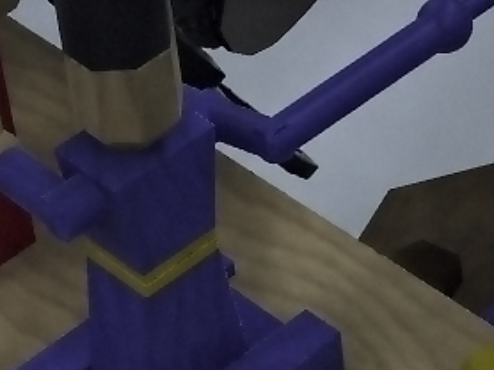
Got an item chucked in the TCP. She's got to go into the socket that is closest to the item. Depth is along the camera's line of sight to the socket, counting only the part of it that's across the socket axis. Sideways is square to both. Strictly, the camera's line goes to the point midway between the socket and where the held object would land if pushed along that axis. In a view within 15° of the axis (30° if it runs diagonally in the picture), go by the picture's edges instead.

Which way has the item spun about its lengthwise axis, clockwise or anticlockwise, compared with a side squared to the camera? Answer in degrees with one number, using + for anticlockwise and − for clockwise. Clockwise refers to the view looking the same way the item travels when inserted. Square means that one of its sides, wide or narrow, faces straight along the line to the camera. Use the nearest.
-7

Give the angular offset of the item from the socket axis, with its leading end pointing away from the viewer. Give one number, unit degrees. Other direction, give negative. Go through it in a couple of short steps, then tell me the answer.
Leading end at (312,173)
20 mm back along its center line: (225,104)
If it were straight, that would be at (234,110)
The difference has a component of 12.4 px away from the viewer
At about 3.86 px/mm, that's 12.4 / 3.86 = 3.2 mm
Its tail end leans asin(3.2 / 20) = 9° that way, so its leading end points toward the viewer
Answer: -9

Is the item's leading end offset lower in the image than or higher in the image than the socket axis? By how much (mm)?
1.5 mm higher

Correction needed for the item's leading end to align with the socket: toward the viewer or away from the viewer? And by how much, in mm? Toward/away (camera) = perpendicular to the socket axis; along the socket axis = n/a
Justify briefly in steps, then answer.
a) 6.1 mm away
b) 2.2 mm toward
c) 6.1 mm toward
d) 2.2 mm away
Leading end at (312,173), socket at (423,273)
Gap along the axis ≈ 26.4 mm
Pushed straight in, it lands at (410,251)
Its miss has a component of 24.5 px away from the viewer
Scale that way ≈ 4.02 px/mm
Offset = 24.5 / 4.02 = 6.1 mm
Answer: c

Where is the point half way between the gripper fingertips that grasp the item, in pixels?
(207,44)

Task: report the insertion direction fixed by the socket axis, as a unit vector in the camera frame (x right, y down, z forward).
[0.62, 0.45, 0.64]

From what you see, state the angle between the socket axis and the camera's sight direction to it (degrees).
49

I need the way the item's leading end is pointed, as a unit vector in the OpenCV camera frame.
[0.69, 0.51, 0.51]

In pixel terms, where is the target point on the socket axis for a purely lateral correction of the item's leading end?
(325,195)
